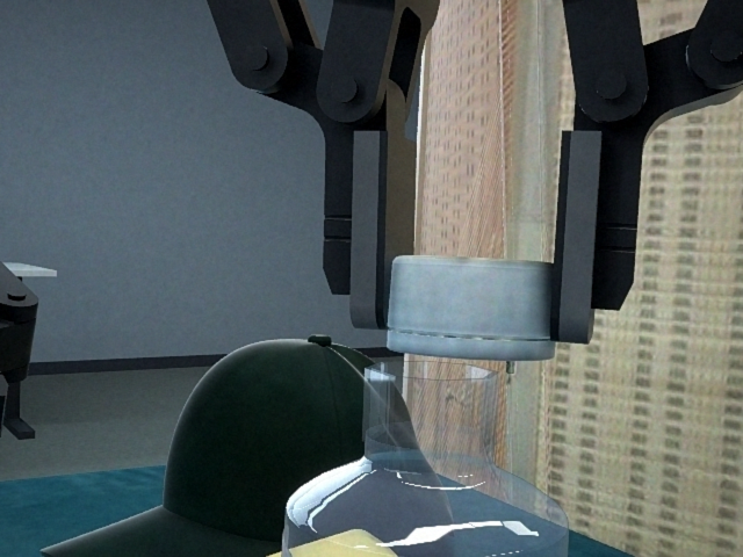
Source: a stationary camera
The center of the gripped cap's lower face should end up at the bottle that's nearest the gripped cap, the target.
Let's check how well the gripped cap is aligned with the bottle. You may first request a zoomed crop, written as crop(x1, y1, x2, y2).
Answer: crop(290, 150, 610, 470)
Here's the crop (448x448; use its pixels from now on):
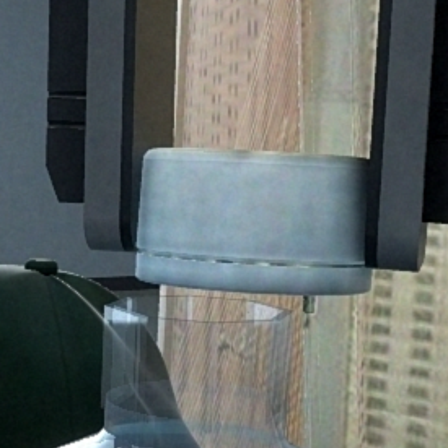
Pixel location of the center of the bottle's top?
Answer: (200, 308)
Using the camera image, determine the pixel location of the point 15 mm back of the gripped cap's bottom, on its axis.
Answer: (257, 173)
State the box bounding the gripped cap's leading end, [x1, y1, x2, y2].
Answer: [135, 273, 371, 296]
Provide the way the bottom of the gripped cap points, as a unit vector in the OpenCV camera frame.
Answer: [-0.05, 1.00, 0.00]
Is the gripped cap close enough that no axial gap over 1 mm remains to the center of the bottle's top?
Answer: no
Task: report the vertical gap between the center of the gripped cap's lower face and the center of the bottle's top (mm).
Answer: 4.2 mm
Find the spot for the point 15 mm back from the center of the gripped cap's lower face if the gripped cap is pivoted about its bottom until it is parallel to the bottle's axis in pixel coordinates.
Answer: (257, 173)
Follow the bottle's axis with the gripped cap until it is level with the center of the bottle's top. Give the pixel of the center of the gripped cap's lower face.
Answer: (250, 315)
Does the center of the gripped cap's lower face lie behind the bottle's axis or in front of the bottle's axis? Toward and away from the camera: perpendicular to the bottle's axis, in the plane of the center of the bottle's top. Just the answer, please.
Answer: in front
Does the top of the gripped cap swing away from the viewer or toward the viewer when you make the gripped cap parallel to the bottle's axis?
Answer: toward
